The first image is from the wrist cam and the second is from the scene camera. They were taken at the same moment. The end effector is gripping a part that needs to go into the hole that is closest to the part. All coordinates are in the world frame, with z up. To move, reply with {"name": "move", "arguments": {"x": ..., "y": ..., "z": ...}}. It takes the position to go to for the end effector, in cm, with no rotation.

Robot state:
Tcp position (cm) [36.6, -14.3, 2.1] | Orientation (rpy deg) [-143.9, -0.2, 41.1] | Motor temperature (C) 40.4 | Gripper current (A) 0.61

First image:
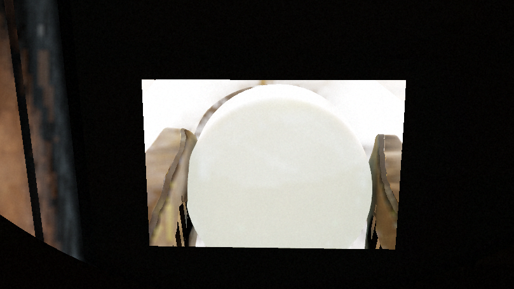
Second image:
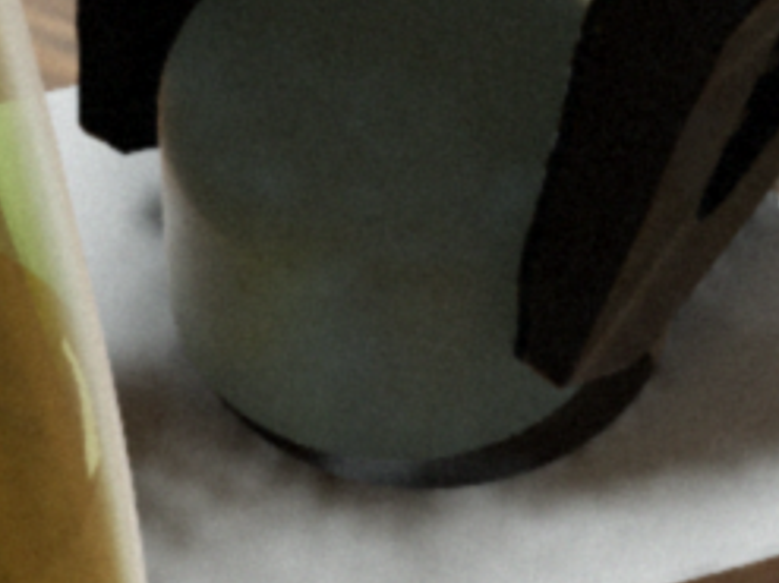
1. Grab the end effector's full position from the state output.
[36.6, -14.3, 2.1]
